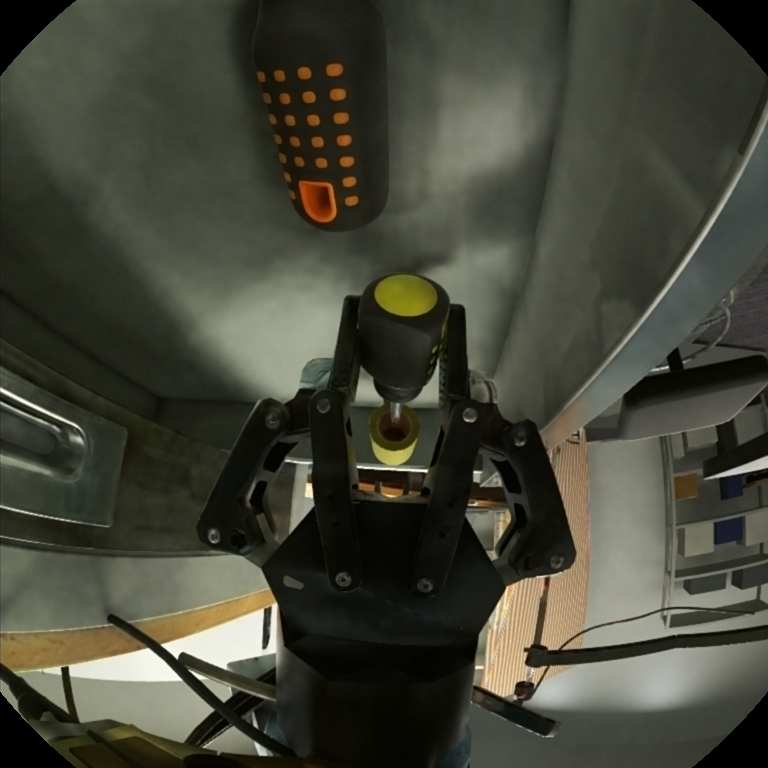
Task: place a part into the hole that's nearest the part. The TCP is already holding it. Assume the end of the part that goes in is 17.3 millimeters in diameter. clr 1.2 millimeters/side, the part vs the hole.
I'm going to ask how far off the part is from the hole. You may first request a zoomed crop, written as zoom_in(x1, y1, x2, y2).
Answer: zoom_in(340, 340, 450, 450)
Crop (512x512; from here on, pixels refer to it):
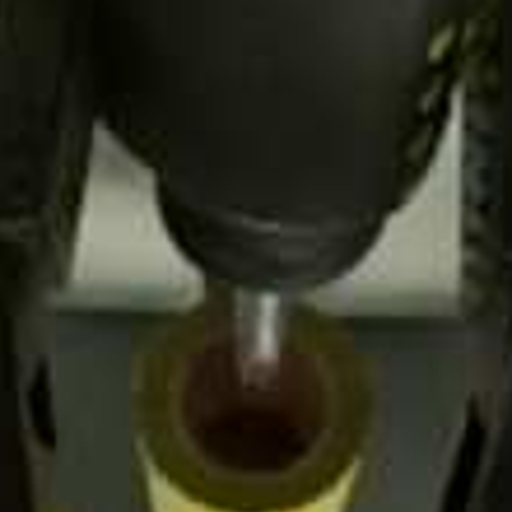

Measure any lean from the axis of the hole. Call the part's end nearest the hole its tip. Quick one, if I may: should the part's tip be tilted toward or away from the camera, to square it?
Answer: Away

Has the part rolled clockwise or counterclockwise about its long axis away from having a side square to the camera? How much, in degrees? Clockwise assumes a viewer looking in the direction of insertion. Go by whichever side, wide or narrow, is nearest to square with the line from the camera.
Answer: clockwise, 4.0 degrees

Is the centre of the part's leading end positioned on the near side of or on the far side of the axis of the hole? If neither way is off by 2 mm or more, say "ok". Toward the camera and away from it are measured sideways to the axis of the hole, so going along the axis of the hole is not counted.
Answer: ok

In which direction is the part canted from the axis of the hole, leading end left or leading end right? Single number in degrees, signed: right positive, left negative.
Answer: -0.4

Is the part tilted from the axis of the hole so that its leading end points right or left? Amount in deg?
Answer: left, 0.4 degrees
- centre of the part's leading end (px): (256, 376)
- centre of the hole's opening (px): (253, 401)
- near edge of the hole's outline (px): (248, 472)
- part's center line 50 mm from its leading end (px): (275, 155)
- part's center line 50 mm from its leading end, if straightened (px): (267, 229)
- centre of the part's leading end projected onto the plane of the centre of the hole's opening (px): (254, 404)
